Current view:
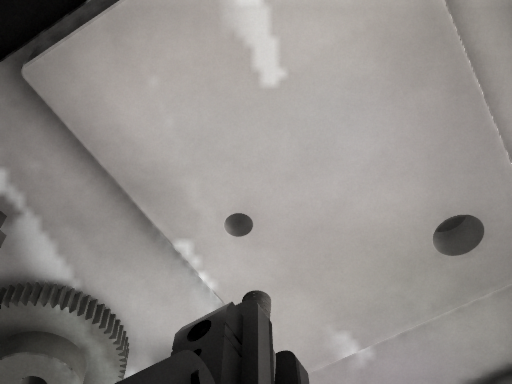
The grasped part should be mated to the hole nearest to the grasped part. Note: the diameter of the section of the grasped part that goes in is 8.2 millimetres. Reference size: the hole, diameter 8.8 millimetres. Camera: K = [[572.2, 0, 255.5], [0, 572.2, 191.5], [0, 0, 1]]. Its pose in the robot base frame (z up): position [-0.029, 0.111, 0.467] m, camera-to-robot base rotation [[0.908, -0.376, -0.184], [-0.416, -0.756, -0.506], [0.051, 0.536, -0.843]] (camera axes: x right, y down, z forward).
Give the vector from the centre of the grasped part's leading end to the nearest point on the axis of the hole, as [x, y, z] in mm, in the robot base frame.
[-1.8, 6.4, 0.0]
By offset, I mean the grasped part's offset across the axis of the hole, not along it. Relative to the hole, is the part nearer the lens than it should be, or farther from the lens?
Farther
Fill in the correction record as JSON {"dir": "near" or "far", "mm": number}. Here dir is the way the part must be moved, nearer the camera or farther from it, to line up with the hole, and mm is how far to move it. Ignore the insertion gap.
{"dir": "near", "mm": 5.2}
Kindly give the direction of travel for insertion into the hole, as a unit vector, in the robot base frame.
[0.00, 0.00, -1.00]
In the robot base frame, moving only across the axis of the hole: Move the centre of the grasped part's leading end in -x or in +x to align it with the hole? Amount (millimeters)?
1.8 mm -x
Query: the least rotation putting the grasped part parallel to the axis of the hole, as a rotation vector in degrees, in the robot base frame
[6, 6, 0]
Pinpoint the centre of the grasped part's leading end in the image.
[256, 301]
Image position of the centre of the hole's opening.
[238, 225]
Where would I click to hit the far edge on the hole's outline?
[239, 236]
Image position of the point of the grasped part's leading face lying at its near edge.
[256, 289]
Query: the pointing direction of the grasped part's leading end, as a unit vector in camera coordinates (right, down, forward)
[0.08, -0.50, 0.86]
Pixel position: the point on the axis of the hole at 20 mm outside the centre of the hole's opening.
[240, 265]
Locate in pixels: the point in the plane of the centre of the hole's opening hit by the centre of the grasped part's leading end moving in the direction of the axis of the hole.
[252, 237]
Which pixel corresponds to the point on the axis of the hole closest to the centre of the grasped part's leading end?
[241, 288]
